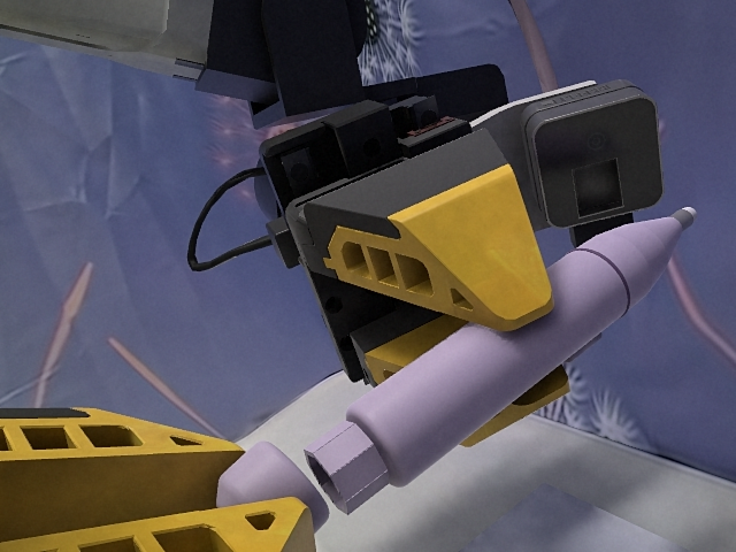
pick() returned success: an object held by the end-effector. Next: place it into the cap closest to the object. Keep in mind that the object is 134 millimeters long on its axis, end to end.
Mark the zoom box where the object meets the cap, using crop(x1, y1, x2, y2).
crop(150, 222, 480, 552)
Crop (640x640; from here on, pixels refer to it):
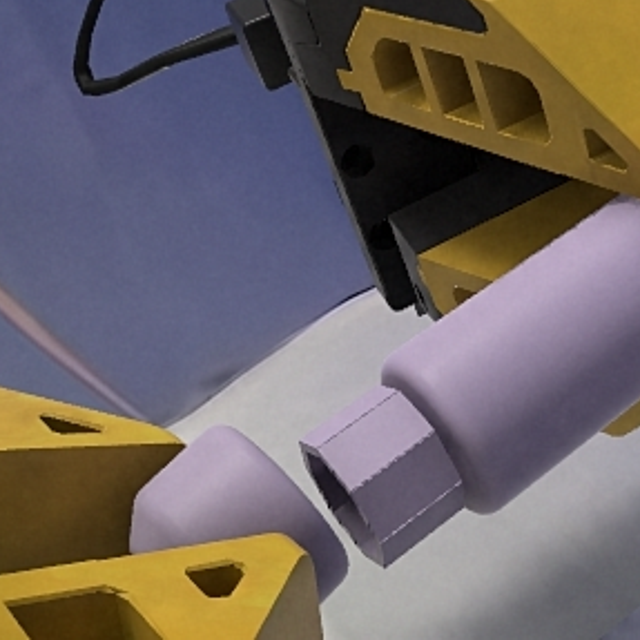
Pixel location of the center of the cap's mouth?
(285, 492)
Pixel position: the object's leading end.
(340, 503)
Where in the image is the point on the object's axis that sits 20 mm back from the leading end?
(478, 402)
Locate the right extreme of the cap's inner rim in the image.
(344, 557)
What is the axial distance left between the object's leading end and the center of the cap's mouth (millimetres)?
4
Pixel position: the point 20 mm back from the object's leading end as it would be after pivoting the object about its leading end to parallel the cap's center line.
(462, 380)
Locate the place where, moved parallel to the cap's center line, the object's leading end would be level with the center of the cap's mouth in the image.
(312, 532)
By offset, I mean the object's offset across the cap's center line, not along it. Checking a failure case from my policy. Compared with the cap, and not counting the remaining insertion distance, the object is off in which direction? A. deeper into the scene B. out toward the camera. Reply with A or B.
A
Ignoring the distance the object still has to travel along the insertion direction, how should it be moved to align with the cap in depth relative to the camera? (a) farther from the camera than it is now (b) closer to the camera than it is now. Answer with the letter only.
b
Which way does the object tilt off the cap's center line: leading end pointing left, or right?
Left
